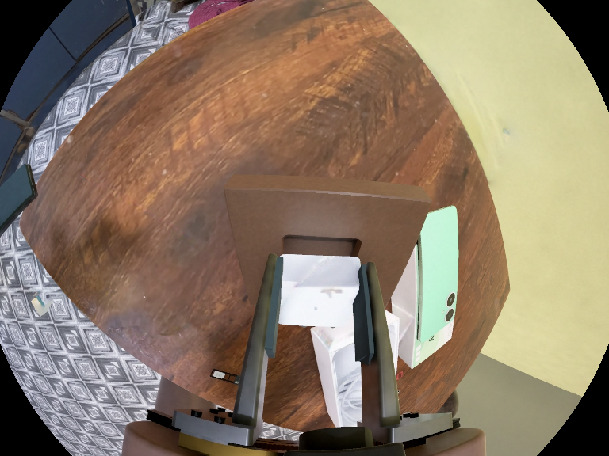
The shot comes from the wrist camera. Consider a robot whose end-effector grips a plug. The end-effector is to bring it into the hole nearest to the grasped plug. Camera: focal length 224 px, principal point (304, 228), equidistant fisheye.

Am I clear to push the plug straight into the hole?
Yes. It's lined up and straight, so push it straight in.
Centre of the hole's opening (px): (317, 264)
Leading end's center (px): (316, 278)
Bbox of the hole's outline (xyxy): [277, 233, 362, 288]
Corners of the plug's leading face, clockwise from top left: (275, 251), (359, 254), (348, 299), (281, 296)
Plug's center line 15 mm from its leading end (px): (315, 299)
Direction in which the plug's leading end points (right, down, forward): [0.06, -0.61, 0.79]
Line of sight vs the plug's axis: 51°
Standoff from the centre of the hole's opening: 11 mm
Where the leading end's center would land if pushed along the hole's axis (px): (316, 264)
